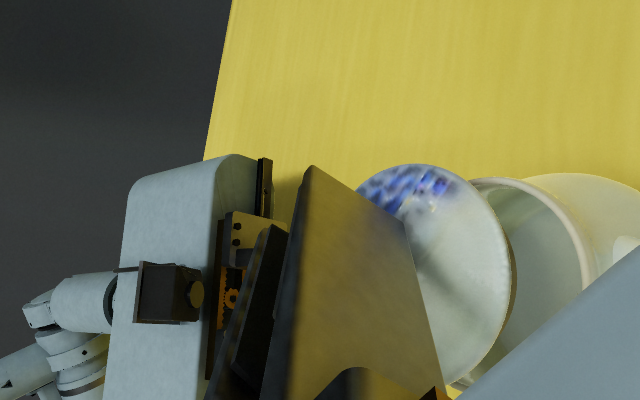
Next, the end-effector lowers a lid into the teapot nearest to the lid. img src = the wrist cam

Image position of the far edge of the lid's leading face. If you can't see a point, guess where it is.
(366, 266)
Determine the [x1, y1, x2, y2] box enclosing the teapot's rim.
[399, 183, 581, 389]
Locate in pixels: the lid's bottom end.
(433, 276)
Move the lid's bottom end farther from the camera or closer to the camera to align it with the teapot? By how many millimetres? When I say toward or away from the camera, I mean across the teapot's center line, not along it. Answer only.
13.2 mm closer
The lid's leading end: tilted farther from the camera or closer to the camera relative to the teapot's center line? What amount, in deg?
5° farther
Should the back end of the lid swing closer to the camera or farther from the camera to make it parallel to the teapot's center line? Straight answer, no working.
Farther
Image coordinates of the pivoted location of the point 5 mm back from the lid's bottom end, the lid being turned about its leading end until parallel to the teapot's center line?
(423, 274)
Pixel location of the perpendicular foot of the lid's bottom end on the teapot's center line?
(471, 281)
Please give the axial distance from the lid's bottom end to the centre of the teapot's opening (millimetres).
2.8
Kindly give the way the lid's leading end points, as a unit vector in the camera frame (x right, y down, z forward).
[0.70, 0.15, 0.70]
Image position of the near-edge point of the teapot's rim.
(581, 298)
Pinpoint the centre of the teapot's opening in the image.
(476, 282)
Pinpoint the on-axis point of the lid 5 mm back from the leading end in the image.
(424, 275)
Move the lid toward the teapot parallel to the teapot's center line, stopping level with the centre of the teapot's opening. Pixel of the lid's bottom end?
(439, 276)
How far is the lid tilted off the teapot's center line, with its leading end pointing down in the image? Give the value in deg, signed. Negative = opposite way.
-2
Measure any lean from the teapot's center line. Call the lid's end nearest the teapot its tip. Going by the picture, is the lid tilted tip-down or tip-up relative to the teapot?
tip-up
